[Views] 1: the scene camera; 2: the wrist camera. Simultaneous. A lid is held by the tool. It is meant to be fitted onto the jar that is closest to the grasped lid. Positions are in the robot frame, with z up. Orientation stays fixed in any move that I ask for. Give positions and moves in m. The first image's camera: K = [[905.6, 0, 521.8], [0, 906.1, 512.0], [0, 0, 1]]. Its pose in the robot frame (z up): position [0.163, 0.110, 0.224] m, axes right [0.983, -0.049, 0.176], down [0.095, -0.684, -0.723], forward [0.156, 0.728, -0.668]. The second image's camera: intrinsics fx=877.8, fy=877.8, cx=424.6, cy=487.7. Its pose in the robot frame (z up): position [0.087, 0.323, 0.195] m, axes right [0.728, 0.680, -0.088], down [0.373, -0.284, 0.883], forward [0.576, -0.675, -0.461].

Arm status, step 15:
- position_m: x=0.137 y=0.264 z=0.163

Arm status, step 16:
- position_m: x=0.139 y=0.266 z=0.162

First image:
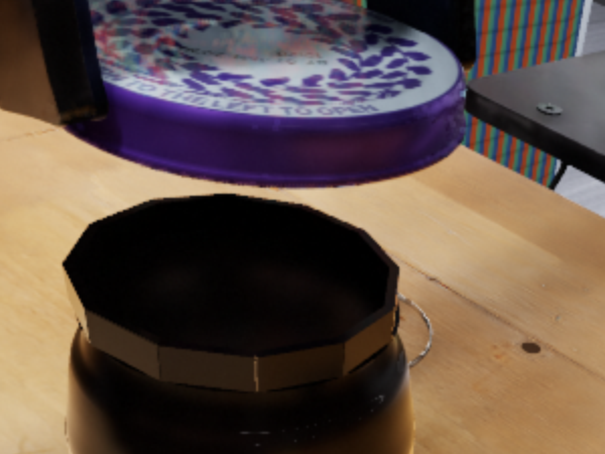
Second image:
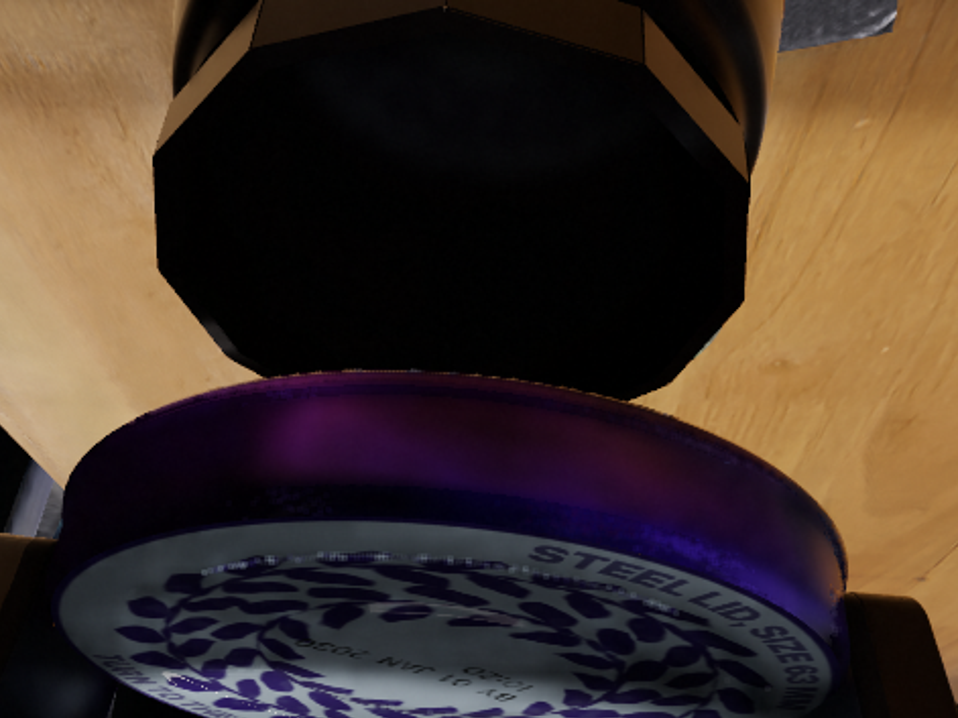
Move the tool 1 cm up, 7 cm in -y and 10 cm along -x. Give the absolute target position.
x=0.039 y=0.196 z=0.172
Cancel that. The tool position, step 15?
x=0.137 y=0.264 z=0.163
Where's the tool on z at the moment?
0.162 m
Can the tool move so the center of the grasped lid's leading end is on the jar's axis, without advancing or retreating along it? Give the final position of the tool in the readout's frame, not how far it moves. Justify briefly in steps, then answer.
Now at x=0.139 y=0.266 z=0.162
Move by x=-0.005 y=0.002 z=0.000
x: 0.139 - 0.005 = 0.134
y: 0.266 + 0.002 = 0.268
z: 0.162 + 0.000 = 0.162
Answer: x=0.134 y=0.268 z=0.162
